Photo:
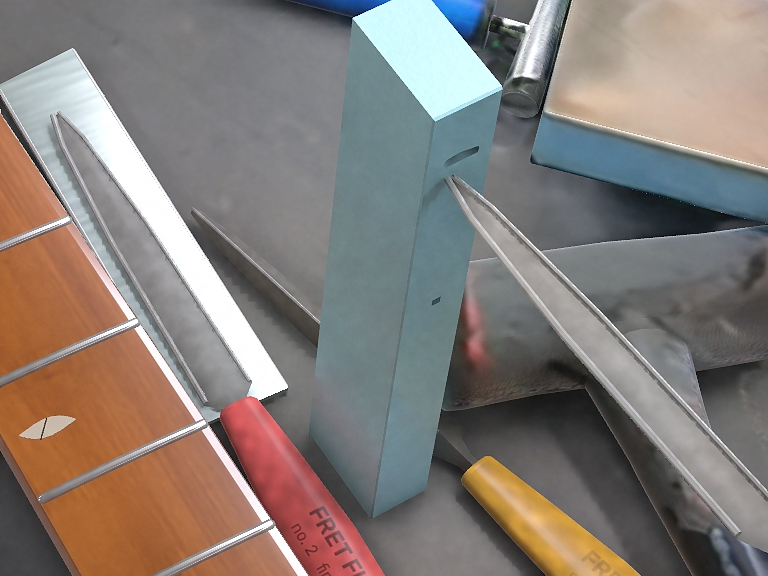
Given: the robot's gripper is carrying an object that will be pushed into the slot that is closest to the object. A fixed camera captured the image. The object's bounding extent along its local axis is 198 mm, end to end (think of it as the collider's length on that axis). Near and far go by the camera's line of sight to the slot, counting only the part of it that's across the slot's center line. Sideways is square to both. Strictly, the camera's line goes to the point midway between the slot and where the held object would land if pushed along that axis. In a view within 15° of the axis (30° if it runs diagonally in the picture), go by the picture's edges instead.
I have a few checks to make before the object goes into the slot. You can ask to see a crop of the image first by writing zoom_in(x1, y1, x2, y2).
zoom_in(340, 100, 550, 310)
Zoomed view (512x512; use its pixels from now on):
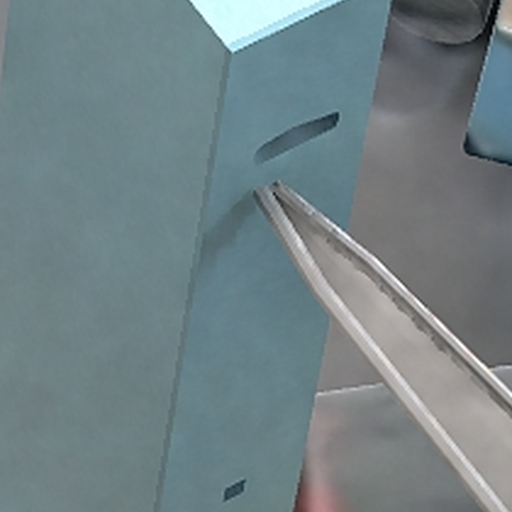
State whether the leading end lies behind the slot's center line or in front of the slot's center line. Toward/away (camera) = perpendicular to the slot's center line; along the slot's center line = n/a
behind
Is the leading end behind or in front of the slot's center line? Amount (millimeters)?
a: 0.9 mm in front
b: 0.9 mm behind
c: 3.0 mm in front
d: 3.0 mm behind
d
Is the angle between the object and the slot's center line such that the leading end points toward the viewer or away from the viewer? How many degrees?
5° away
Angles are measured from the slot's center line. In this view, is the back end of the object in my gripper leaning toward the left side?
No
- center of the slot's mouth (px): [296, 135]
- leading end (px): [266, 188]
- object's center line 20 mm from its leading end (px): [411, 348]
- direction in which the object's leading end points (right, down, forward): [-0.56, -0.66, 0.51]
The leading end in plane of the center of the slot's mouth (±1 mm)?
yes
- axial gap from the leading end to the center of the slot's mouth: 0.5 mm
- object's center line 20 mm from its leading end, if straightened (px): [406, 365]
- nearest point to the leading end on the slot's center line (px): [300, 140]
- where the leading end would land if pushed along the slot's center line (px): [262, 184]
